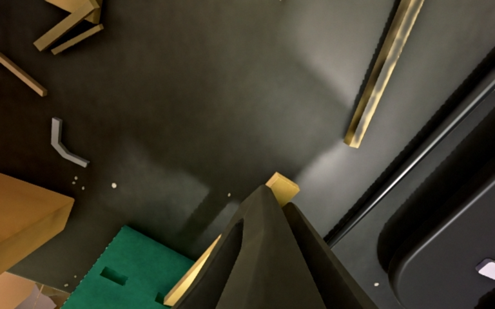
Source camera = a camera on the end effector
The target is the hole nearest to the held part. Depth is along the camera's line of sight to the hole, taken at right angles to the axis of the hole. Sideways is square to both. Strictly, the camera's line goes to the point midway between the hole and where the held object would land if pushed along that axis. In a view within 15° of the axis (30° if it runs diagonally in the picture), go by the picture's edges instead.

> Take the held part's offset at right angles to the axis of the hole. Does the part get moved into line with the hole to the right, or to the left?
left

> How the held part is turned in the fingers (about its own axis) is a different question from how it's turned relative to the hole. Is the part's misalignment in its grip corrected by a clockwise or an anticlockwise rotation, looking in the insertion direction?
Clockwise

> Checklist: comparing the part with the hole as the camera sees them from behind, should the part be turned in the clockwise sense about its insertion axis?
Yes

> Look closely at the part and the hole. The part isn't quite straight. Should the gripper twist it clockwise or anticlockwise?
clockwise
